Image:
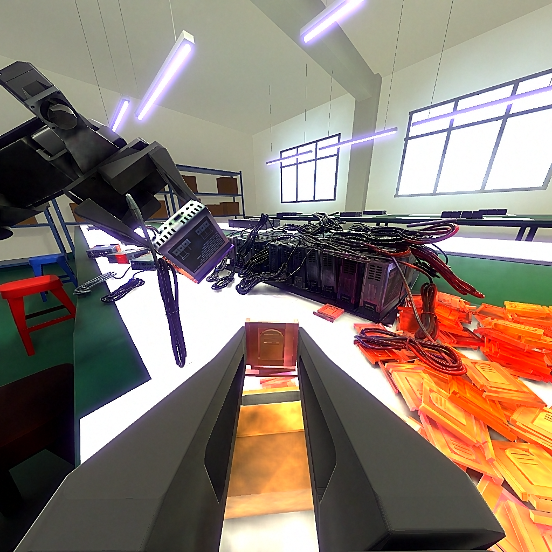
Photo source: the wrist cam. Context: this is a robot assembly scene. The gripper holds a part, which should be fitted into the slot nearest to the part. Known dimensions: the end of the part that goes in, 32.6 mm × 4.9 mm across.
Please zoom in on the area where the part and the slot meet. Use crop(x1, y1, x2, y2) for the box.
crop(210, 300, 350, 440)
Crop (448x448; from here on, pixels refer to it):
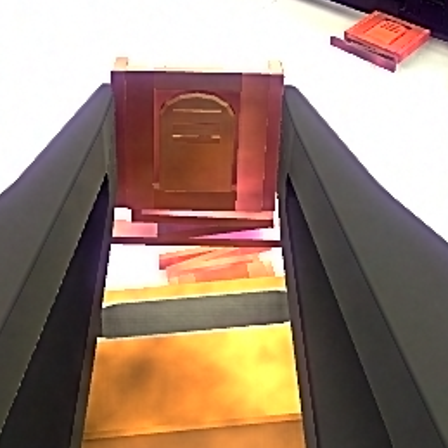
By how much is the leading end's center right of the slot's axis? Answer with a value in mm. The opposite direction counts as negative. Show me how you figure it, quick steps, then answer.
Leading end at (193, 237), slot at (196, 313)
Gap along the axis ≈ 14.6 mm
Pushed straight in, it lands at (198, 313)
Its miss has a component of 2.2 px right
Scale that way ≈ 5.37 px/mm
Offset = 2.2 / 5.37 = 0.4 mm
Final answer: 0.4
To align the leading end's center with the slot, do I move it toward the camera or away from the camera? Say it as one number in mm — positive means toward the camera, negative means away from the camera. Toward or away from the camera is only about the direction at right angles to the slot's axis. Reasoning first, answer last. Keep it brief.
Leading end at (193, 237), slot at (196, 313)
Gap along the axis ≈ 14.6 mm
Pushed straight in, it lands at (198, 313)
Its miss has a component of 0.6 px toward the camera
Scale that way ≈ 3.81 px/mm
Offset = 0.6 / 3.81 = 0.2 mm
Final answer: -0.2
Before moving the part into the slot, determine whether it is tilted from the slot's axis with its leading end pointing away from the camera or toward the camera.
Away
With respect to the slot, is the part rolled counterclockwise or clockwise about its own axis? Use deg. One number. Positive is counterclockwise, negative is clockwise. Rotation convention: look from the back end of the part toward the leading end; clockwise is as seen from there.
-2
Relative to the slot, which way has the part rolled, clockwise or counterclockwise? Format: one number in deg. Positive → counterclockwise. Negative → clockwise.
-2
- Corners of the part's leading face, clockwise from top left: (107, 227), (280, 230), (283, 248), (103, 245)
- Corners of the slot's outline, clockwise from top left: (101, 305), (289, 288), (298, 322), (94, 339)
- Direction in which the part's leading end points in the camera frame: [-0.03, 0.96, 0.29]
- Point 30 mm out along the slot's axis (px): (186, 156)
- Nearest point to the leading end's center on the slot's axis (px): (191, 237)
